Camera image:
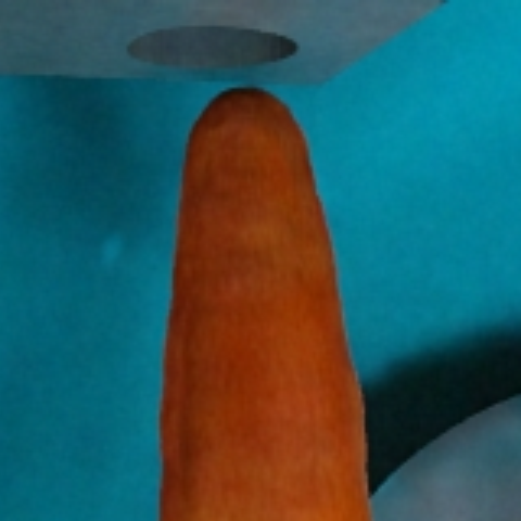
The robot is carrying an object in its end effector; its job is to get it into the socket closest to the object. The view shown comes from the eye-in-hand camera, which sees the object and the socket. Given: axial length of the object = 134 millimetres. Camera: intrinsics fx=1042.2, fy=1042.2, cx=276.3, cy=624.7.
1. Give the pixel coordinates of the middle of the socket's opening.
[212, 48]

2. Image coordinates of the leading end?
[245, 83]

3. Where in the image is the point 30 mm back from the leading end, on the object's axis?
[256, 442]

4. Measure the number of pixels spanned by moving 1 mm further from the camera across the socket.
3.3

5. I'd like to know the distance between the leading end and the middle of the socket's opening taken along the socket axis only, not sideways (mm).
2 mm

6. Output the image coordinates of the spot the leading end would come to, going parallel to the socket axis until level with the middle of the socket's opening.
[244, 62]

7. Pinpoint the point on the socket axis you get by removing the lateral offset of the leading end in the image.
[213, 70]

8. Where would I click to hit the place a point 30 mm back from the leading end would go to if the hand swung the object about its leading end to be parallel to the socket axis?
[257, 442]

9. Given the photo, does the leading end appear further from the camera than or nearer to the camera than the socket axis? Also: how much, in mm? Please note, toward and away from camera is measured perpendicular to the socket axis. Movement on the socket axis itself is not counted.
further, 5 mm

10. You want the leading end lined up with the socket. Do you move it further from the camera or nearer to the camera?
nearer
